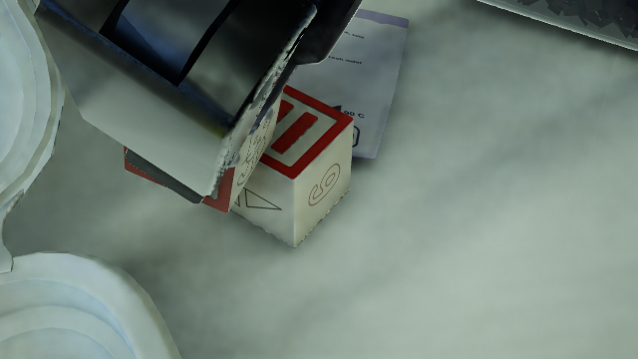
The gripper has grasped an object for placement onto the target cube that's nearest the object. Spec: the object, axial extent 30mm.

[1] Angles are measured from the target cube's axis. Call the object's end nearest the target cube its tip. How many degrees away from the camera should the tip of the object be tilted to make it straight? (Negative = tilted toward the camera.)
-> -4.7°
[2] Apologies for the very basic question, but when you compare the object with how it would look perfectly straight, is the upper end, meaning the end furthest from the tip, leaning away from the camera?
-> No
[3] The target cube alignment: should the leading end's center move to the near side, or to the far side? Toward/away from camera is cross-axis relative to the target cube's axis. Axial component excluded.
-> Far side
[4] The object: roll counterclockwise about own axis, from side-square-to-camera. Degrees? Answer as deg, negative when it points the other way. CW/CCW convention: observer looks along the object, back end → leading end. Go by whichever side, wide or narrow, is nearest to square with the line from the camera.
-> -21.9
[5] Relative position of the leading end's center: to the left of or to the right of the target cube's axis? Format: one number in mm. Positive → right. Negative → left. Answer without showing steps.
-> -23
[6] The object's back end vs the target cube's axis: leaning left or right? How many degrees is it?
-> 8.6° right
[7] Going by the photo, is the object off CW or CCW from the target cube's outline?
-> It's off 14.6° CCW.
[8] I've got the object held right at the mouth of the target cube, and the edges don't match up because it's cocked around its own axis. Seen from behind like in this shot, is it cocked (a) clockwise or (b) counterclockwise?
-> b
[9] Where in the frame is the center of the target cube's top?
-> (282, 124)
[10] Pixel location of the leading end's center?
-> (201, 152)
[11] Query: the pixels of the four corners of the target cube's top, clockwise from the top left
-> (207, 132), (272, 75), (355, 117), (293, 180)
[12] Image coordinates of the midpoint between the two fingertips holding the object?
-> (201, 127)
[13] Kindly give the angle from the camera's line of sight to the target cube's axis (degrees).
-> 45.1
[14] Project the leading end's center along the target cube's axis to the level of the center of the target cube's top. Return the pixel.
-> (202, 158)
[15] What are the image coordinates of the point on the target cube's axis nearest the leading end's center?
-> (282, 118)
